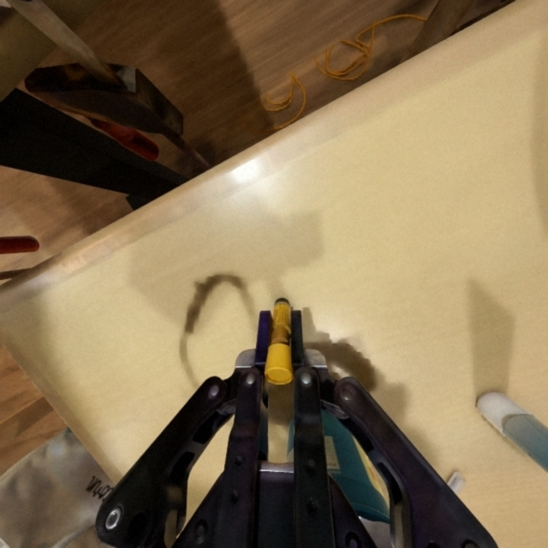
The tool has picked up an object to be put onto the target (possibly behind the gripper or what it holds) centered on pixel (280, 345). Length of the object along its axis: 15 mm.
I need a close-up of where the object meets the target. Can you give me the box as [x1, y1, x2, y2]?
[220, 290, 320, 390]
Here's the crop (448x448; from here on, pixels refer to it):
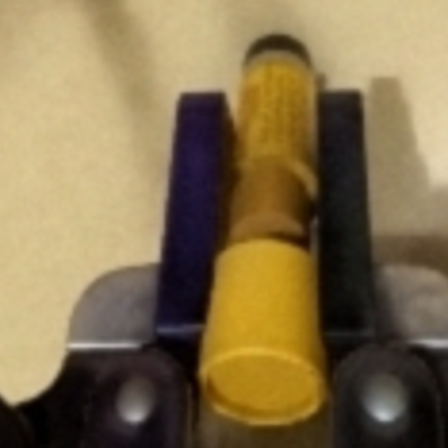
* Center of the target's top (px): (268, 249)
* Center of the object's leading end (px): (267, 276)
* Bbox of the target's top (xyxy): [226, 211, 310, 287]
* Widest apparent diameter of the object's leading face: 115 px
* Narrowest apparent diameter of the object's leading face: 74 px
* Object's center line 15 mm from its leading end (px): (261, 387)
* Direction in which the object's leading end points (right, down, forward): [0.07, -0.52, 0.85]
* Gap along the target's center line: 3 mm
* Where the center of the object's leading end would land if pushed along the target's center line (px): (268, 260)
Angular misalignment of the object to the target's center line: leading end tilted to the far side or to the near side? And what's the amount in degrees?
Near side, 18°
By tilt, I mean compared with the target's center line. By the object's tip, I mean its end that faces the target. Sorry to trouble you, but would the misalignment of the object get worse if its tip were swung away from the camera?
No
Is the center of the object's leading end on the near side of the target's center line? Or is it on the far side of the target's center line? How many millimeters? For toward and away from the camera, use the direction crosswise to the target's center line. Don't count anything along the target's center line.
Far side, 2 mm
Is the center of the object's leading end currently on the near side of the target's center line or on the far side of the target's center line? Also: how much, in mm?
Far side, 2 mm
